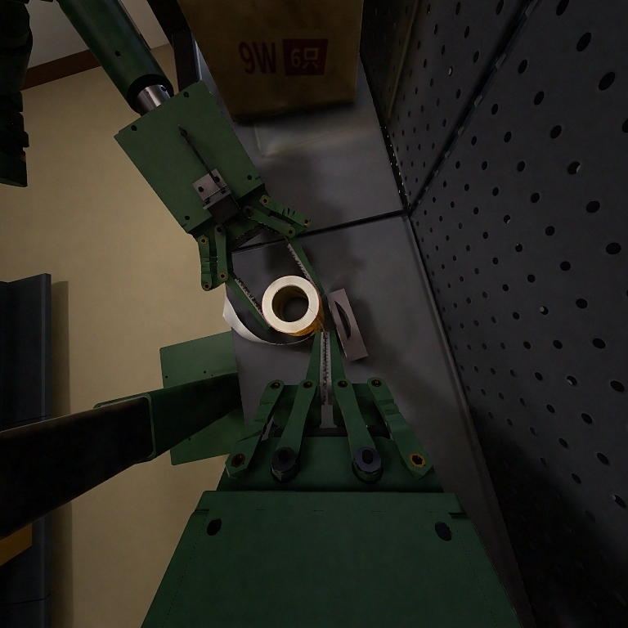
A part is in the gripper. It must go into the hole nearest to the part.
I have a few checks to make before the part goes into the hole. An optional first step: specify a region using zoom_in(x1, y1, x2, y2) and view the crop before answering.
zoom_in(280, 300, 380, 400)
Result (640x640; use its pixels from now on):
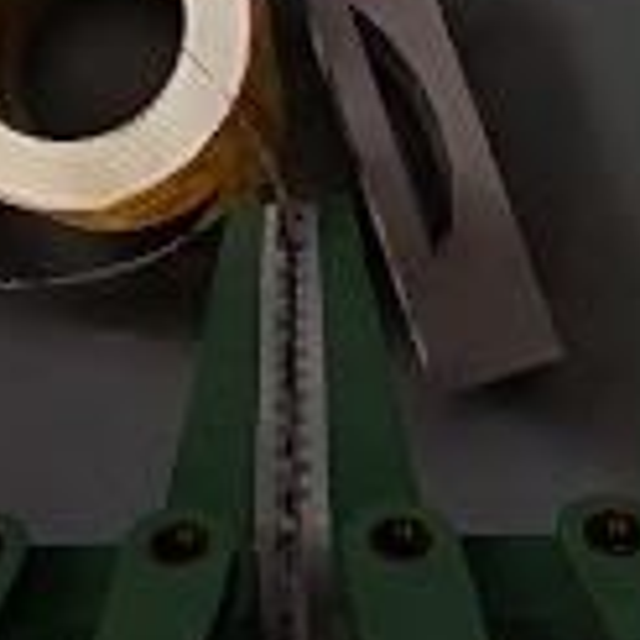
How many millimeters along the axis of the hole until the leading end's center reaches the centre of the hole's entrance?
Unclear when looking along the axis: probably 15 to 43 mm. A look from the side would settle it.
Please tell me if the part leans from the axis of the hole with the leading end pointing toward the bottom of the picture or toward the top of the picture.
up
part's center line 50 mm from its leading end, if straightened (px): [247, 179]
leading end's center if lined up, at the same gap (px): [421, 112]
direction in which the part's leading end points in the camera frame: [0.07, 0.08, 0.99]
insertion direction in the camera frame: [0.09, 0.16, 0.98]
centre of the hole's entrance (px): [416, 127]
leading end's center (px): [269, 206]
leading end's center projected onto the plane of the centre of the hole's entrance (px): [275, 214]
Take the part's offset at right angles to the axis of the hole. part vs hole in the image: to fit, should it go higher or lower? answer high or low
high
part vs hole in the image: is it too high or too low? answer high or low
low
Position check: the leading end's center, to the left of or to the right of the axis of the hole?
left
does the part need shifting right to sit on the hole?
yes
